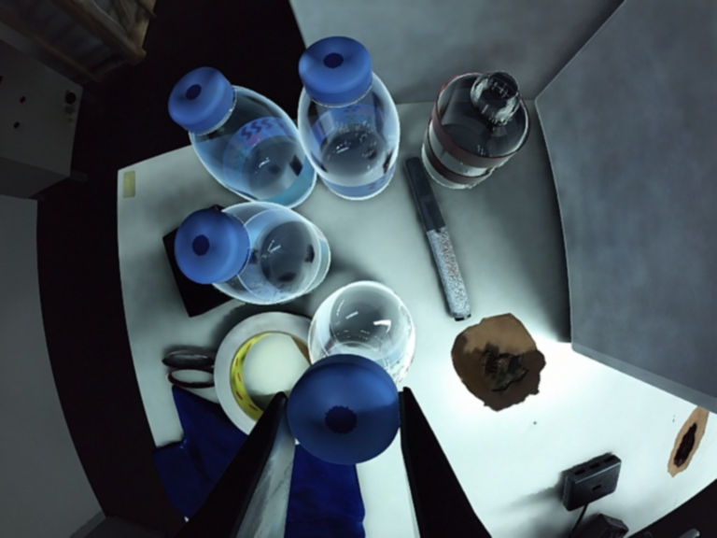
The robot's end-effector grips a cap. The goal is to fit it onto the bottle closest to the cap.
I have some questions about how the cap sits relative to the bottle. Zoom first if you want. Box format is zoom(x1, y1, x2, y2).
zoom(260, 270, 450, 460)
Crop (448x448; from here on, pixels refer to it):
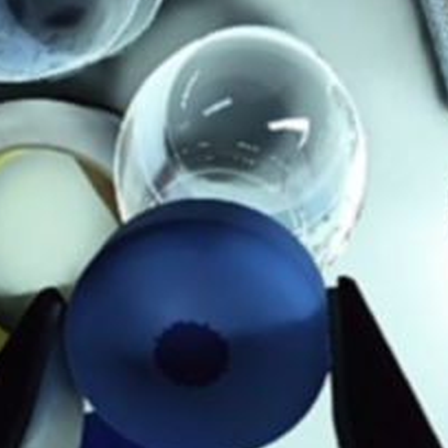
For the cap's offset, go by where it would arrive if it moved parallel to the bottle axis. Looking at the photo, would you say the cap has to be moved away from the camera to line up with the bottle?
Yes
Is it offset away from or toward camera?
Toward
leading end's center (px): (205, 313)
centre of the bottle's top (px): (223, 231)
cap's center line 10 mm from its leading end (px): (196, 346)
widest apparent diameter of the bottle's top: 180 px
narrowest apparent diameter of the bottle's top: 167 px
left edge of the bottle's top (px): (135, 208)
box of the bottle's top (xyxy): [136, 144, 312, 312]
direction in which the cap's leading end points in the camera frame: [0.08, 0.00, 1.00]
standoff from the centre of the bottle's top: 41.0 mm
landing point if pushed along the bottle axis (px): (227, 223)
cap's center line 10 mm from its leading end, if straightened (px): (197, 346)
